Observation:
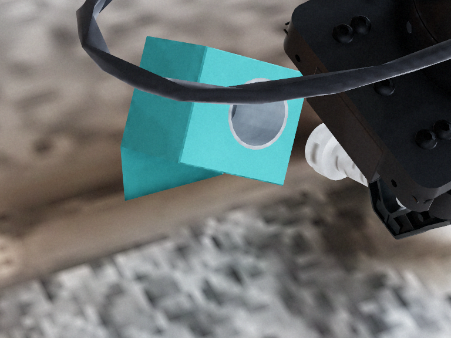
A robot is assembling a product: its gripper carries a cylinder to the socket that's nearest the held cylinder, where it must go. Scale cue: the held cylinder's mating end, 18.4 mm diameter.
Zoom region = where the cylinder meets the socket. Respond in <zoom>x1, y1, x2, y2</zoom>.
<zoom>190, 20, 410, 240</zoom>
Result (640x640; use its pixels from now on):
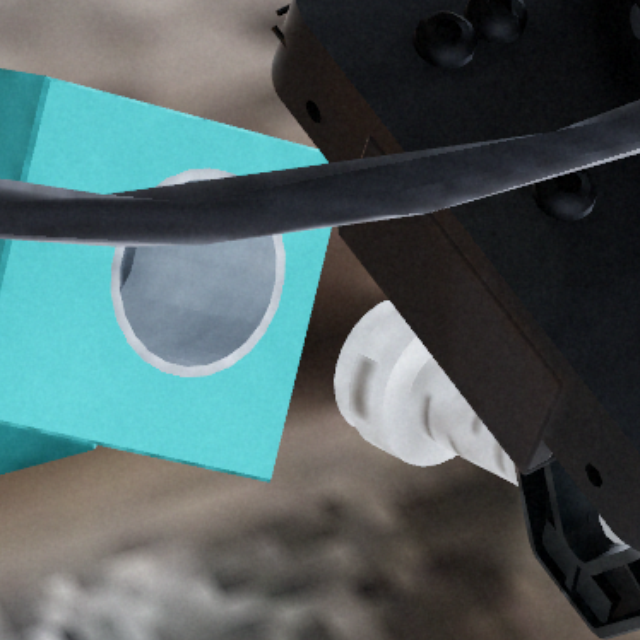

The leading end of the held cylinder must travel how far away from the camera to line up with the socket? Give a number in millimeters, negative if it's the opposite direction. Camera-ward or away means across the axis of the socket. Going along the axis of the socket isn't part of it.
-6

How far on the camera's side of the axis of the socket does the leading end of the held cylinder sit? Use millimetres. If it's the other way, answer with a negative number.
-6

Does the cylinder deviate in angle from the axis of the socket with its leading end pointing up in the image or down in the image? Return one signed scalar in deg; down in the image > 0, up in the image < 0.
-10

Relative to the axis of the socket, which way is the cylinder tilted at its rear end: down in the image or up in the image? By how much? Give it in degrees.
10° down

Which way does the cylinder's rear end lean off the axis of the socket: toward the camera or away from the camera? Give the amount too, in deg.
8° away

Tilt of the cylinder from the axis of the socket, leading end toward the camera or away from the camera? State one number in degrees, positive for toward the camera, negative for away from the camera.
8

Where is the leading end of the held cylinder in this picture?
(387,363)

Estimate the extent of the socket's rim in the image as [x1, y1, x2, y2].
[119, 178, 276, 366]

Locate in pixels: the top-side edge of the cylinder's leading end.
(411,295)

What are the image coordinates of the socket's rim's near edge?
(122,255)

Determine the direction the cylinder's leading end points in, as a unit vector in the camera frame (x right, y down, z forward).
[-0.61, -0.34, 0.72]

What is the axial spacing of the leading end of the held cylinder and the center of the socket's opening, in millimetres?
33

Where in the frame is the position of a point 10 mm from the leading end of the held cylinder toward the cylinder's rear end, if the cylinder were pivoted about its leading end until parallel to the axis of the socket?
(438,375)

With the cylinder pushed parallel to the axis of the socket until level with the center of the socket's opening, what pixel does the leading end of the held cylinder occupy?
(225,325)
